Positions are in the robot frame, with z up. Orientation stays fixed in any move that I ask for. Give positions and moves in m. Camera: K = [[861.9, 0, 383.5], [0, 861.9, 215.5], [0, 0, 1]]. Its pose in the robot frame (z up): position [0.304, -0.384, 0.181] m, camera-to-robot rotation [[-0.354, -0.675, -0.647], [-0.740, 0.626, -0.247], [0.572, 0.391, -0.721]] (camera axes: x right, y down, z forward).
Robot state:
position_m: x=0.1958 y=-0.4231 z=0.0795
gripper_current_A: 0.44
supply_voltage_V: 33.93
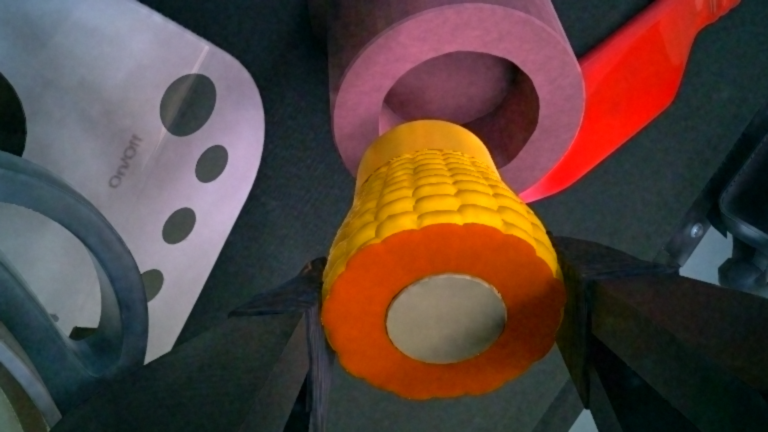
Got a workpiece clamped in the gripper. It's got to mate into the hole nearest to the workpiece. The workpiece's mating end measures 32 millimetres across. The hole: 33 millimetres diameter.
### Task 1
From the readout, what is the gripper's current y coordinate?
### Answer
-0.4231
